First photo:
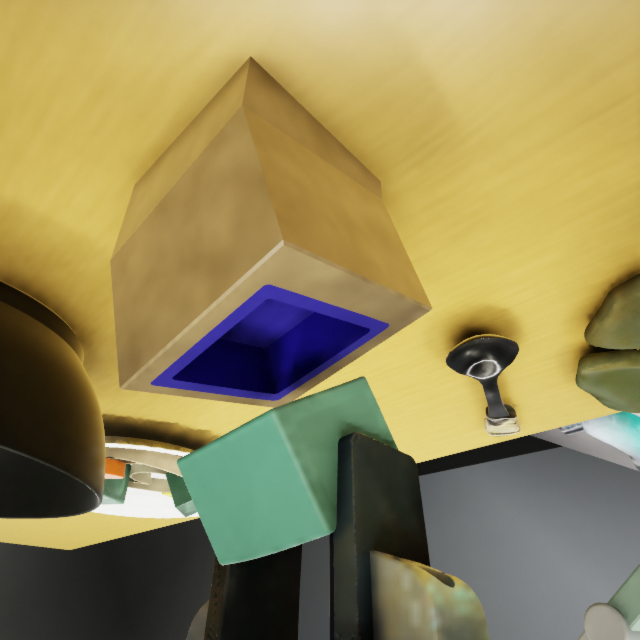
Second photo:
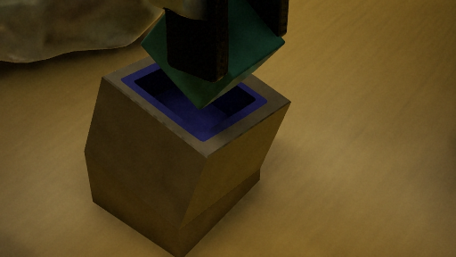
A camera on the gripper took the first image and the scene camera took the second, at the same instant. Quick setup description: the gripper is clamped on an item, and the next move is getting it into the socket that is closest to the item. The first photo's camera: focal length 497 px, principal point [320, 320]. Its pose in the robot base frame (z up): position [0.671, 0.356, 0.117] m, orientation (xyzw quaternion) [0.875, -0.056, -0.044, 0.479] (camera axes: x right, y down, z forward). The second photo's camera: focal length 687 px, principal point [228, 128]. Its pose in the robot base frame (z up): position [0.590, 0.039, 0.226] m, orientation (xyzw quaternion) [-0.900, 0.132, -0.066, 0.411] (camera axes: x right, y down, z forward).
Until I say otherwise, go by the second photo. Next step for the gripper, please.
Swing the item's rear end 16° left and 15° farther from the camera, pivoting on its leading end. Twist it 3° clockwise, as seen from its rear end. Move the item 3.8 mm right and 1.9 mm farther from the camera. Then slide it straight in.

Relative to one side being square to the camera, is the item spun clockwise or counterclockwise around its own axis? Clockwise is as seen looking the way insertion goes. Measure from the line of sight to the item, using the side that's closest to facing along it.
Clockwise

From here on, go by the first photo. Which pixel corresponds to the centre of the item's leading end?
[270, 414]

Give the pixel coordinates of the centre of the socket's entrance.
[274, 353]

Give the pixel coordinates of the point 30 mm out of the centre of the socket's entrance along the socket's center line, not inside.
[304, 471]

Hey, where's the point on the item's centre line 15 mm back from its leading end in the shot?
[297, 474]

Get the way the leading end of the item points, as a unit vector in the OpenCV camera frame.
[-0.43, -0.89, 0.17]

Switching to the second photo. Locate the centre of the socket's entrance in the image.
[196, 90]

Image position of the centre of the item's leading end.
[197, 60]

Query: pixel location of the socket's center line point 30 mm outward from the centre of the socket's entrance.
[218, 28]

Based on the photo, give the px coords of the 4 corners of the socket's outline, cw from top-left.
[132, 81], [192, 53], [257, 99], [201, 134]

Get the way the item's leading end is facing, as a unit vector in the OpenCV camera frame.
[-0.50, 0.45, 0.74]

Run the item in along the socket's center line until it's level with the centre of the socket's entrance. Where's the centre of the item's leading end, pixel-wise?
[186, 90]

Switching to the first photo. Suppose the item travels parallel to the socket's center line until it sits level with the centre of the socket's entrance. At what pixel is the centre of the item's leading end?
[257, 359]

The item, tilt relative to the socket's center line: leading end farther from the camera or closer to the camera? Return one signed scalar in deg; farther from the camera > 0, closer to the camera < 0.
-19

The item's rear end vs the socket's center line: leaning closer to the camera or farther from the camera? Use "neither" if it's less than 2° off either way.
Farther
